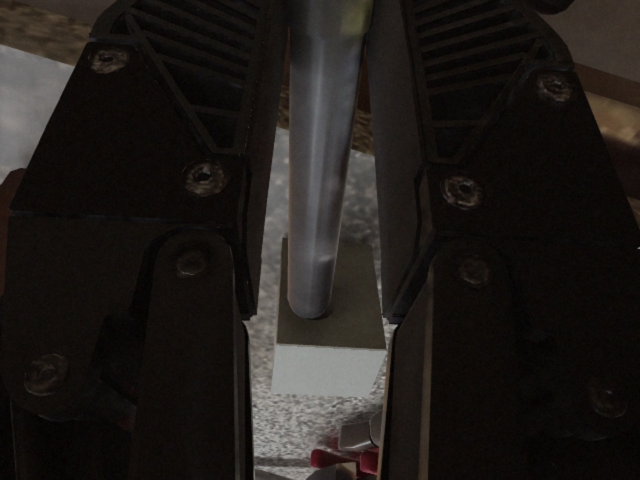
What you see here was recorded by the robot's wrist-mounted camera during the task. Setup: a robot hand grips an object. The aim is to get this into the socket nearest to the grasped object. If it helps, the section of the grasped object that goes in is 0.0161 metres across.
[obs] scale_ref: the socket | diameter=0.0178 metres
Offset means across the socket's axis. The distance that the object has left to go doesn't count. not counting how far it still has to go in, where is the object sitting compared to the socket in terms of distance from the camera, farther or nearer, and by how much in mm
nearer, 6.6 mm

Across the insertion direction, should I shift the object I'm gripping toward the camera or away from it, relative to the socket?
I should shift it away from the camera.

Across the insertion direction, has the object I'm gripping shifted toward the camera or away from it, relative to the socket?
It has shifted toward the camera.

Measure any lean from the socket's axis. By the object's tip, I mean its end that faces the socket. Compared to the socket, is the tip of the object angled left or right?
Right.

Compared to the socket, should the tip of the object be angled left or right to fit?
Left.

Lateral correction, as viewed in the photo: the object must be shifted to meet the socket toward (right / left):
Right

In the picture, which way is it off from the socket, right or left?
left

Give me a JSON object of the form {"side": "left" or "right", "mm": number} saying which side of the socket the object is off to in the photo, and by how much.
{"side": "left", "mm": 1.7}
